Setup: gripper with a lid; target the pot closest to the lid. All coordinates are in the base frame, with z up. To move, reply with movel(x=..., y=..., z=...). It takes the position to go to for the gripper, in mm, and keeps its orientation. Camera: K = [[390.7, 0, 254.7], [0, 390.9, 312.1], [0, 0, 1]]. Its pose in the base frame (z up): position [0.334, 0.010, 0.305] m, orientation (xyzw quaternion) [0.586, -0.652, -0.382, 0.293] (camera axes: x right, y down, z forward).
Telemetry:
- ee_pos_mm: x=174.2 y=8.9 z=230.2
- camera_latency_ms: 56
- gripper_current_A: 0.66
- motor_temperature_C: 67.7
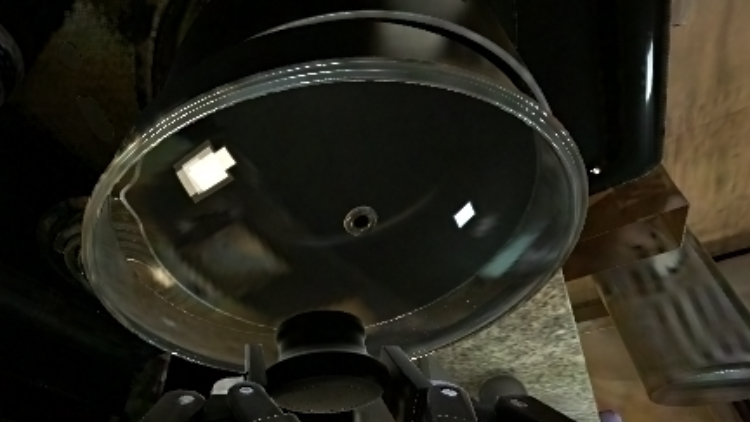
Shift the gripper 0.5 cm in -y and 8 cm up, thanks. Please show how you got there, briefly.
Now at x=174.2 y=8.9 z=230.2
Move by x=0.0 y=-5.0 z=80.0
x: 174.2 + 0.0 = 174.2
y: 8.9 - 5.0 = 3.9
z: 230.2 + 80.0 = 310.2
So: movel(x=174.2, y=3.9, z=310.2)
